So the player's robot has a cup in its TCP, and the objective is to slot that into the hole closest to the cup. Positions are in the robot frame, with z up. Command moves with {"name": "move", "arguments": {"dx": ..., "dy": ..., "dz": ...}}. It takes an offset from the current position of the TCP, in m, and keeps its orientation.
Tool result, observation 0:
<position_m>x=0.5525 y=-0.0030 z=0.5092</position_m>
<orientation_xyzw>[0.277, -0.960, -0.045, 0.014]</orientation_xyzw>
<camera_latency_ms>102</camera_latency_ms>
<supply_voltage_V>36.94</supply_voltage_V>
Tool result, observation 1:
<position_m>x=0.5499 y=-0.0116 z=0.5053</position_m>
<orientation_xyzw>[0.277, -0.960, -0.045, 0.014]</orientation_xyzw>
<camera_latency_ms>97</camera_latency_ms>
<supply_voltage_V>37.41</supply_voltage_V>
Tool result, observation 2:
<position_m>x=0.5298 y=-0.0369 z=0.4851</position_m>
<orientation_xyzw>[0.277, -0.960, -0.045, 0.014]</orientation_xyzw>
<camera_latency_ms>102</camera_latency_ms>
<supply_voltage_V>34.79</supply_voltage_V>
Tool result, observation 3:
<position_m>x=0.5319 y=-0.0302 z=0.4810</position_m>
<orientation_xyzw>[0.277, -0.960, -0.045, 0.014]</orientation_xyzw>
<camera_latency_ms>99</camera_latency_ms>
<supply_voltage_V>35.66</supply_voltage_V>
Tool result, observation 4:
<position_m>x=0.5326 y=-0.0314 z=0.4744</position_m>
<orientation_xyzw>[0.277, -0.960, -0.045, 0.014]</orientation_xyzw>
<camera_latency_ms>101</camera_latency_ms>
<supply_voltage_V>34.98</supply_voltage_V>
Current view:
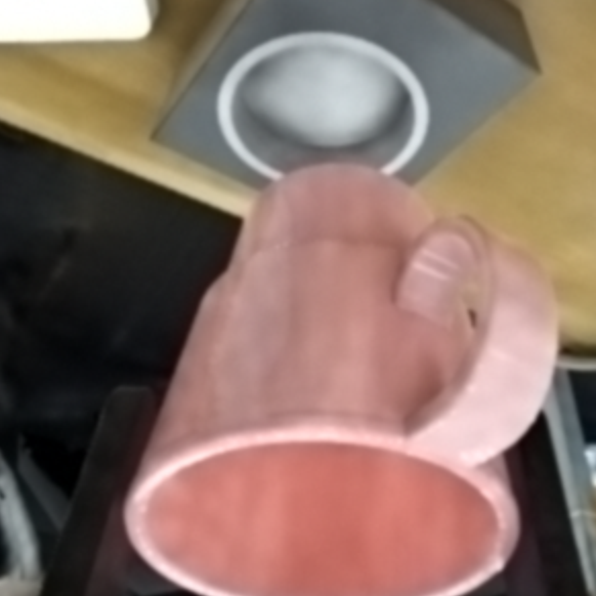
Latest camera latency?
101 ms
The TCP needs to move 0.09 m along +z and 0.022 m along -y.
{"name": "move", "arguments": {"dx": 0.0000, "dy": -0.0220, "dz": 0.0900}}
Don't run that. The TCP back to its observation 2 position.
{"name": "move", "arguments": {"dx": -0.0028, "dy": -0.0055, "dz": 0.0107}}
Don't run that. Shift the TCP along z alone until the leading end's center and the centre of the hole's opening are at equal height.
{"name": "move", "arguments": {"dx": 0.0000, "dy": 0.0000, "dz": -0.0349}}
